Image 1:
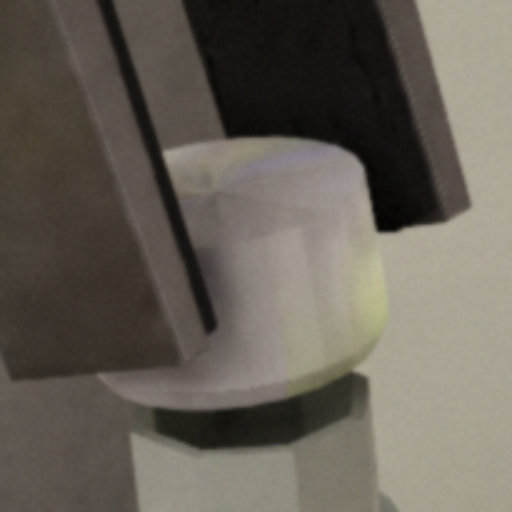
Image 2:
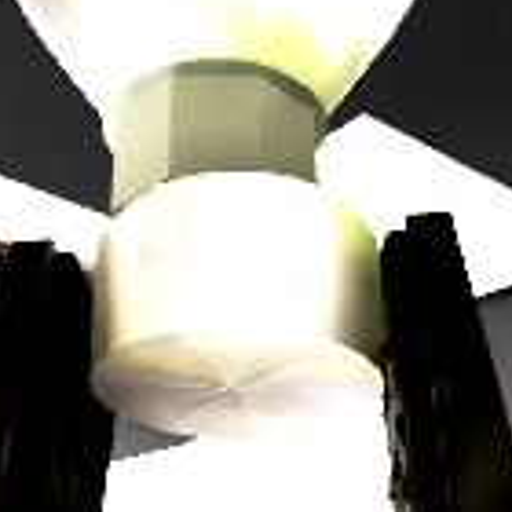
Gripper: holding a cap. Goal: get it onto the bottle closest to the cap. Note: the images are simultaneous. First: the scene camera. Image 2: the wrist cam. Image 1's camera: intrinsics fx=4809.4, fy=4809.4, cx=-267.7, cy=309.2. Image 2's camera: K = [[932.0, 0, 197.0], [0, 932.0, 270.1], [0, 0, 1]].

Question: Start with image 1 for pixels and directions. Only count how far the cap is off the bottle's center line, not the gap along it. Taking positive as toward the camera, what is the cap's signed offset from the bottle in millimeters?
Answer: -4 mm

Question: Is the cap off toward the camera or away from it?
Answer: away

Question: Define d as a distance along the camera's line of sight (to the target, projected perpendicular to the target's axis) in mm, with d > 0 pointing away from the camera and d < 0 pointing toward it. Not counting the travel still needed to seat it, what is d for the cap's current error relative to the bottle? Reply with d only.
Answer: 4

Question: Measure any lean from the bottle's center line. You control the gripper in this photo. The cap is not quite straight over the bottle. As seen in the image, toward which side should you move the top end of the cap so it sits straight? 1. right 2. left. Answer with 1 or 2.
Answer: 1

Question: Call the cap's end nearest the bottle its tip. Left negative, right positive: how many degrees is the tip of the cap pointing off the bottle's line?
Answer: 3°

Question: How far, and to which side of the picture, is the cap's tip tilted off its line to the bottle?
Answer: 3° to the right
